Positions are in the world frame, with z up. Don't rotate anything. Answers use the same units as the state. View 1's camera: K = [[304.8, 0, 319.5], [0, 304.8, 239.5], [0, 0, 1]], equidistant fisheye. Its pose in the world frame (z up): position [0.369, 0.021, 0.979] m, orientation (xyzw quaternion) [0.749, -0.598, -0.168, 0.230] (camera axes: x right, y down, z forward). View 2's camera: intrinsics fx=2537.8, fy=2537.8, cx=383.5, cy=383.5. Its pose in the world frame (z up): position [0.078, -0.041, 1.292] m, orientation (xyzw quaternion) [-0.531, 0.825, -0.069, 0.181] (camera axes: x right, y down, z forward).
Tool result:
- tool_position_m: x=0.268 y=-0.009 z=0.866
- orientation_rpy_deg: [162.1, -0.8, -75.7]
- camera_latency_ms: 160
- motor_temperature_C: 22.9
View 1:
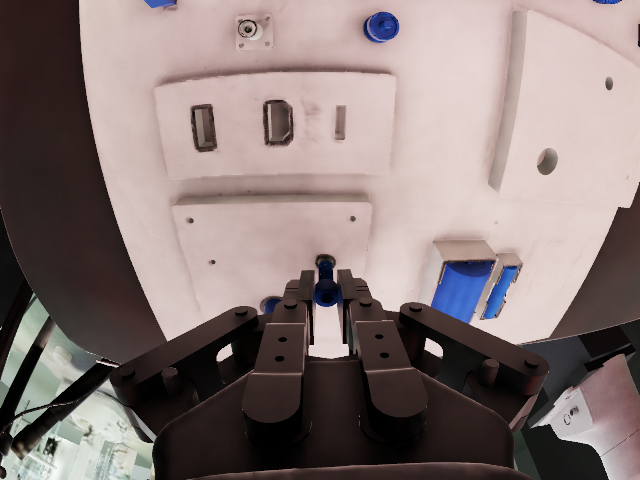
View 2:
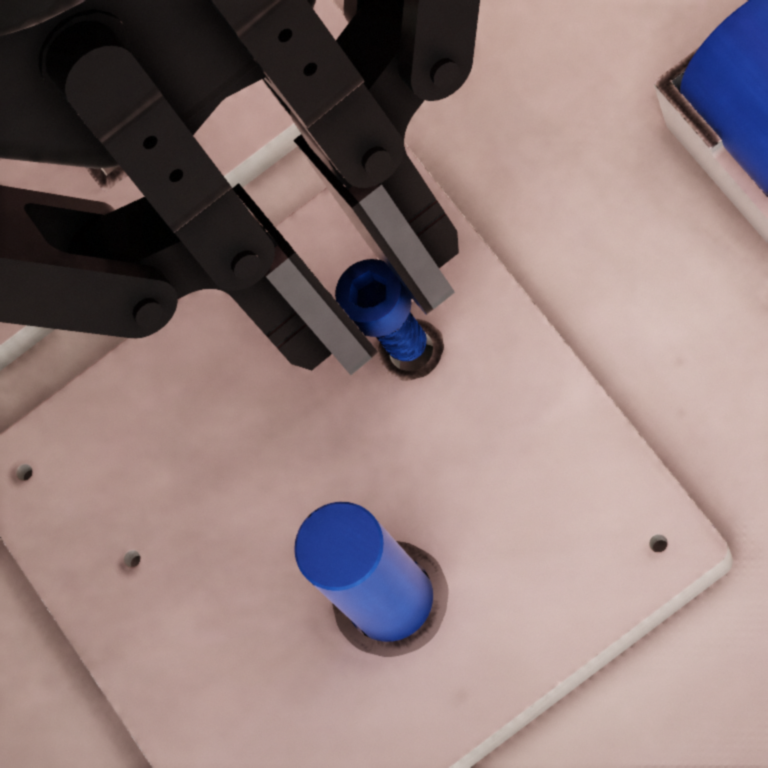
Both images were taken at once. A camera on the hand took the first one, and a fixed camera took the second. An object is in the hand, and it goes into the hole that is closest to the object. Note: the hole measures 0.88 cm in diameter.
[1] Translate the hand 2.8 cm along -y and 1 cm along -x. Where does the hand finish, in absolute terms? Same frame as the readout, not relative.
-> x=0.258 y=-0.037 z=0.866
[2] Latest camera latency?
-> 160 ms
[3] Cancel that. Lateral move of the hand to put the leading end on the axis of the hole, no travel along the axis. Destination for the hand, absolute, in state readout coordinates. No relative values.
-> x=0.268 y=-0.009 z=0.866
